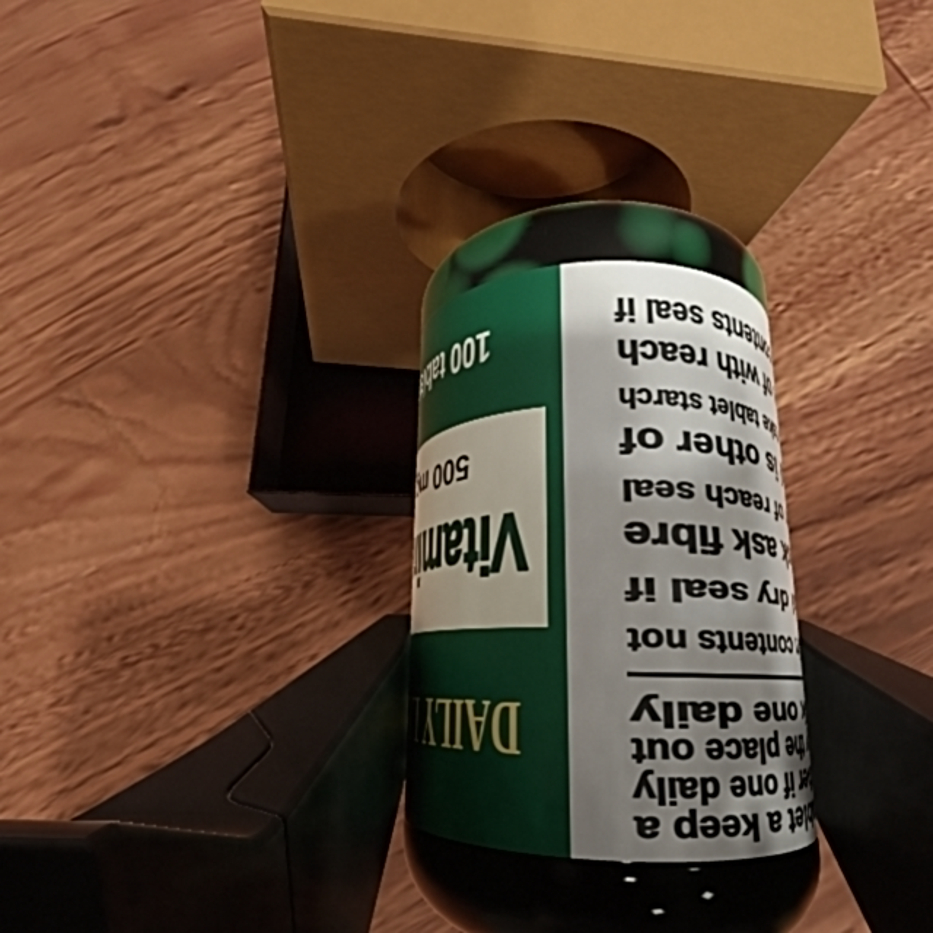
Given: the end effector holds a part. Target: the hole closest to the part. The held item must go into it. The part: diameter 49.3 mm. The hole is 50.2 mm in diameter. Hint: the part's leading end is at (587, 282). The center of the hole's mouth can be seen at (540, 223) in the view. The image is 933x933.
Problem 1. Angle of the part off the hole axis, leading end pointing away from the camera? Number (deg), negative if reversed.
-1
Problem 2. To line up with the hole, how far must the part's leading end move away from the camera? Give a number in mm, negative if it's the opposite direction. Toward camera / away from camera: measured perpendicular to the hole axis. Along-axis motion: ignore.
11.6
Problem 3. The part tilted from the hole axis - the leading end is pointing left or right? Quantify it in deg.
left, 1°
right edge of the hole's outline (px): (689, 216)
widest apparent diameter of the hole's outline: 296 px
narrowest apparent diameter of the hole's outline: 175 px
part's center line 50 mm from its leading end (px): (596, 620)
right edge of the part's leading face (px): (742, 275)
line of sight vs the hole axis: 56°
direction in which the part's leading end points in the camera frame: [0.02, -0.96, 0.27]
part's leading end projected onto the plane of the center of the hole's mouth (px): (585, 178)
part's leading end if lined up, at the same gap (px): (540, 319)
